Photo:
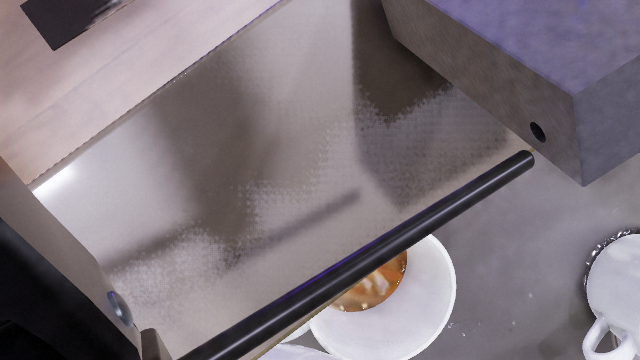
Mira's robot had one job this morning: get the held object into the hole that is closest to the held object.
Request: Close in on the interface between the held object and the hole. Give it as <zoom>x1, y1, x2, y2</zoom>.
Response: <zoom>400, 100, 600, 300</zoom>
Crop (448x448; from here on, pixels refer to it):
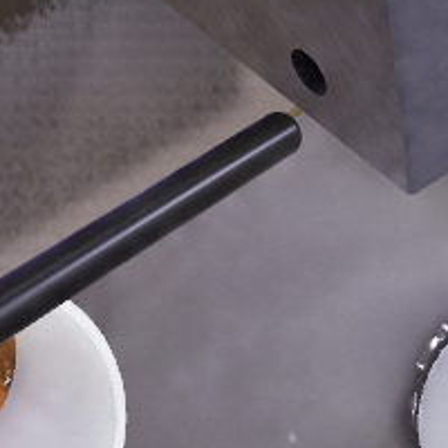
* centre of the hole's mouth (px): [308, 72]
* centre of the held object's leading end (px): [289, 128]
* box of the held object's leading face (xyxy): [271, 107, 307, 149]
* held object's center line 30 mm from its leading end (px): [54, 276]
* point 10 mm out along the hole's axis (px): [229, 121]
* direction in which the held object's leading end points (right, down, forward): [0.82, -0.46, 0.32]
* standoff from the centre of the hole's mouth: 8 mm
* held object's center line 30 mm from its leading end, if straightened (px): [32, 288]

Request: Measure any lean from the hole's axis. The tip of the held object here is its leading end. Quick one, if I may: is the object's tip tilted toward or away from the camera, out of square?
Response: Away

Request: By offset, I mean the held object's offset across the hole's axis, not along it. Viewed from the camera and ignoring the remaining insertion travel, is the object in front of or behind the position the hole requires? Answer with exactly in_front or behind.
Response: in_front

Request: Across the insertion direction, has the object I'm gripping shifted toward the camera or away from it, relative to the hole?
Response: It has shifted toward the camera.

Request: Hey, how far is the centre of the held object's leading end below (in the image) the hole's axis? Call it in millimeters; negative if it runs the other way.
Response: 4

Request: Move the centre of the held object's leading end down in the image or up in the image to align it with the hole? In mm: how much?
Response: up, 4 mm
